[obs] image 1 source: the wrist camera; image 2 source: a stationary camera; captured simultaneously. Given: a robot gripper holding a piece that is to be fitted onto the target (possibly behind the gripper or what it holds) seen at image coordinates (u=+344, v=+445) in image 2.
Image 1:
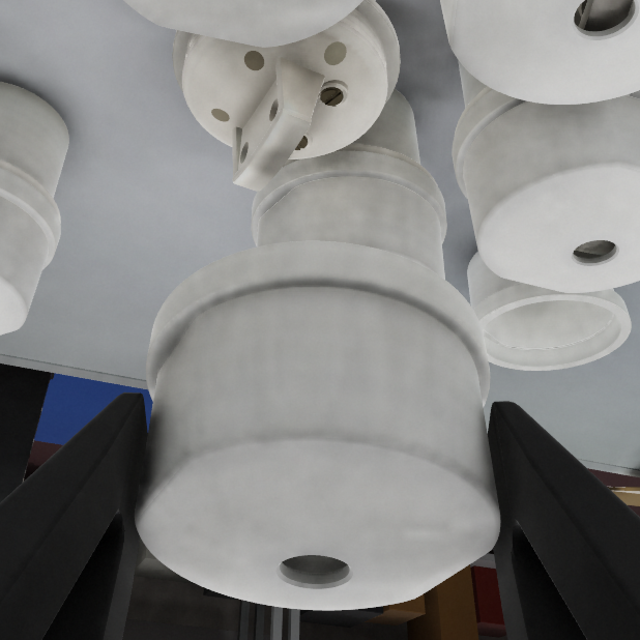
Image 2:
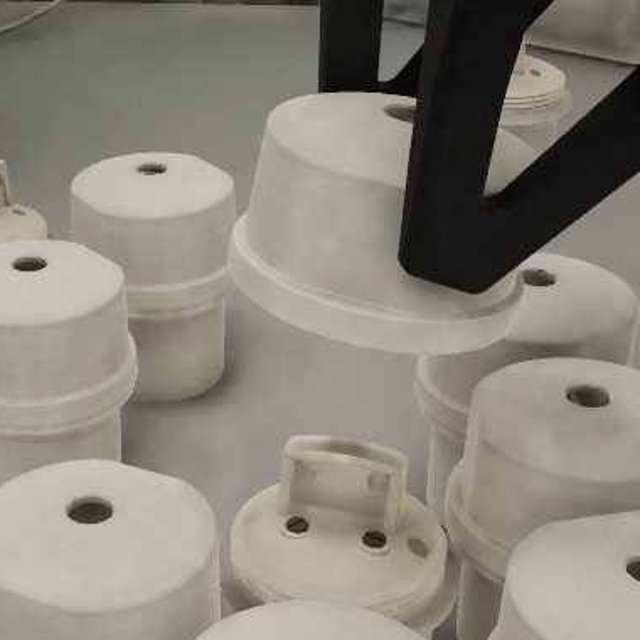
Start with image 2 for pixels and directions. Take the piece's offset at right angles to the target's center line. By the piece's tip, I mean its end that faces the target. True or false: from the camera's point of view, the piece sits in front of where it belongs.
True
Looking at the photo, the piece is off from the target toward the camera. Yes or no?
Yes
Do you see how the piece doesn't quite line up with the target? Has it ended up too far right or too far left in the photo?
It's ended up too far right.
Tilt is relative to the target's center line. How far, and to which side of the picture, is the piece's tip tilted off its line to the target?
9° to the left
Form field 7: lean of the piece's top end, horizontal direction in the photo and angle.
Right, 9°
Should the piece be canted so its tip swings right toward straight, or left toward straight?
Right
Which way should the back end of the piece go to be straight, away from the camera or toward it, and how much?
Toward the camera, 3 degrees.
